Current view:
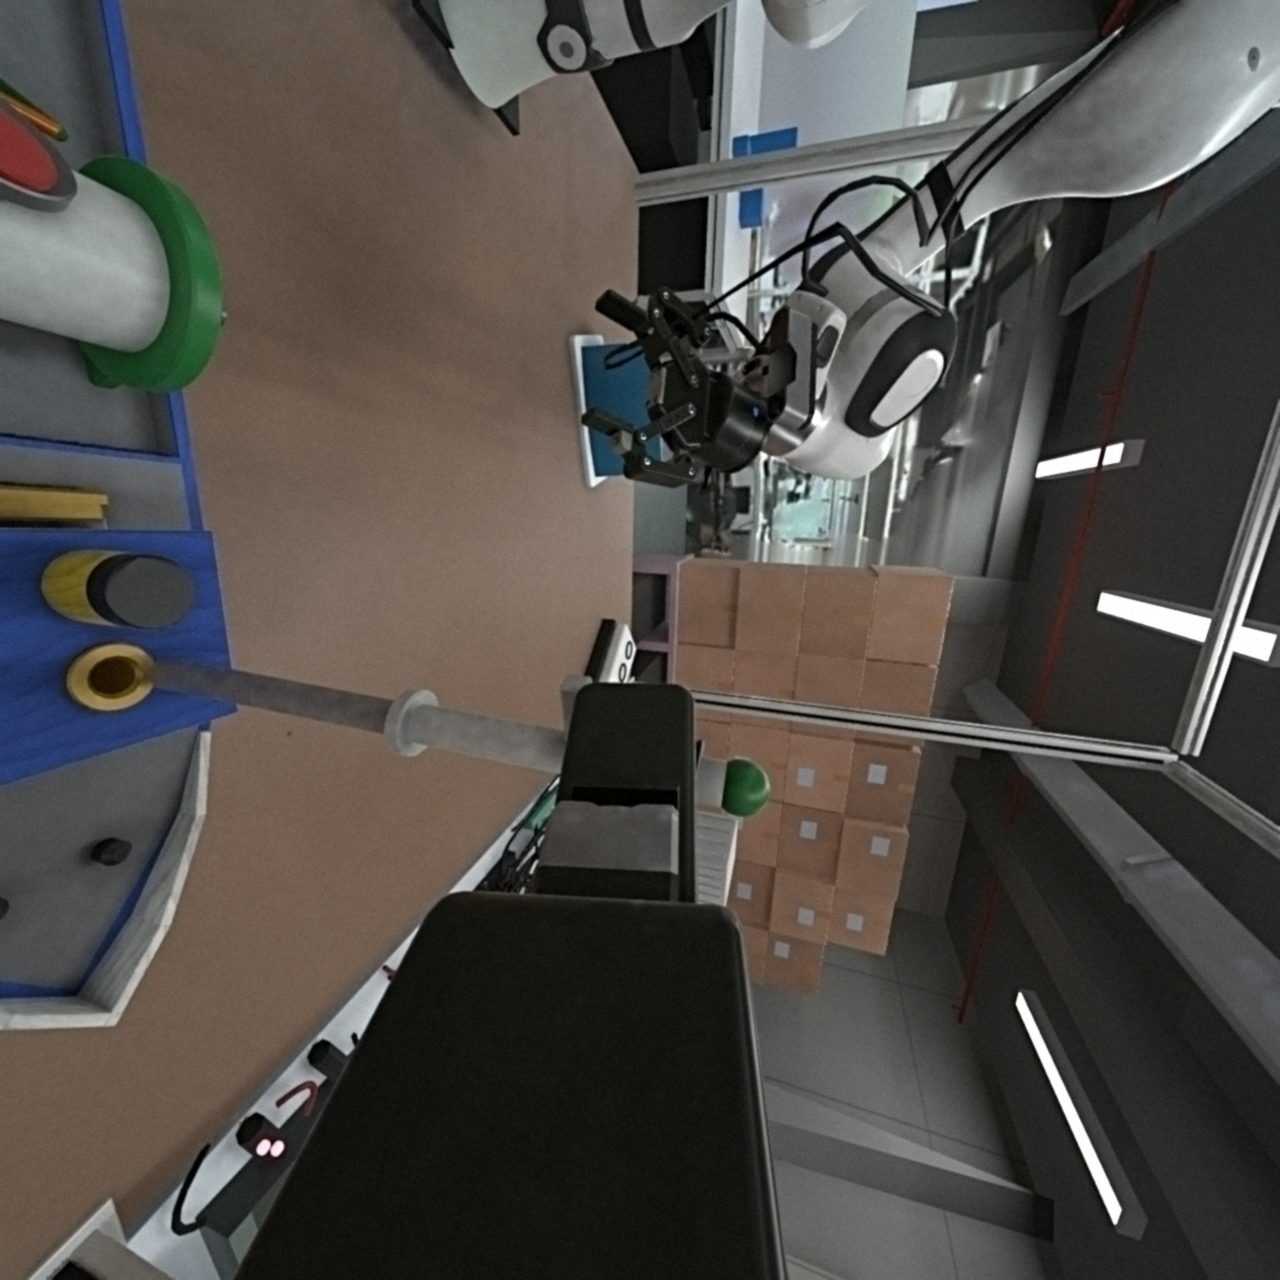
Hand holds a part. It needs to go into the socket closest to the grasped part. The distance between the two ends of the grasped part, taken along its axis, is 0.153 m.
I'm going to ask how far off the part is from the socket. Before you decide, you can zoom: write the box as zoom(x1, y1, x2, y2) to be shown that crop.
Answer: zoom(50, 580, 240, 770)
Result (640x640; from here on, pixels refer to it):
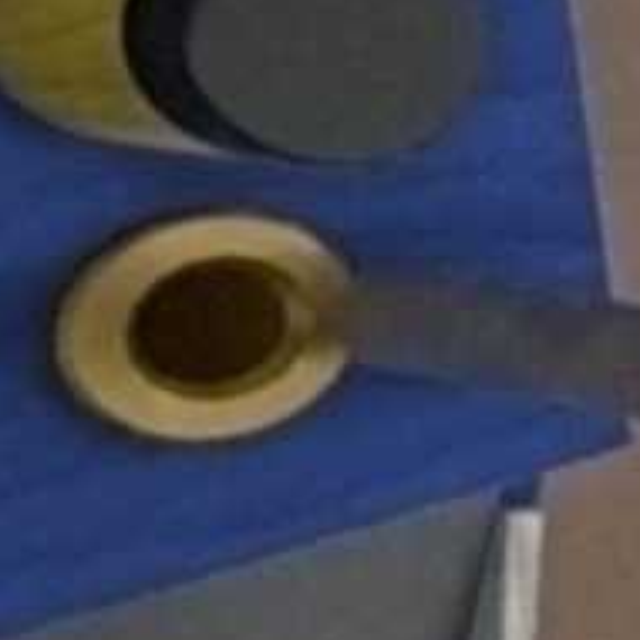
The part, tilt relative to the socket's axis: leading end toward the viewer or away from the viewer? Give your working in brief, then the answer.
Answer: If it were straight, the part would be seen about 31° from end-on
It's seen about 36° from end-on
Its rear end leans 36 - 31 = 5° away from the viewer, so its leading end points toward the viewer
Answer: toward
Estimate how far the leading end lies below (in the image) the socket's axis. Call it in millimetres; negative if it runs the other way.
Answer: -3.2
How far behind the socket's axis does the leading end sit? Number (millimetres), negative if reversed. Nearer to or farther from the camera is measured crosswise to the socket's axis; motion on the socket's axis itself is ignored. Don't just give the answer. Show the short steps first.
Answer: Leading end at (374, 308), socket at (222, 327)
Gap along the axis ≈ 2.3 mm
Pushed straight in, it lands at (353, 305)
Its miss has a component of 115.6 px away from the viewer
Scale that way ≈ 16.13 px/mm
Offset = 115.6 / 16.13 = 7.2 mm
Answer: 7.2
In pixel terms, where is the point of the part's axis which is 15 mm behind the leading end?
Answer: (530, 339)
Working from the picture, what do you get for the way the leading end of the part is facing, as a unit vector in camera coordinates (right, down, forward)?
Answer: [-0.97, -0.14, 0.21]
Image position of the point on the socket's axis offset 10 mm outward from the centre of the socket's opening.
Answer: (316, 344)
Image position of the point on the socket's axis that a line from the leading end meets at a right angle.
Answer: (243, 331)
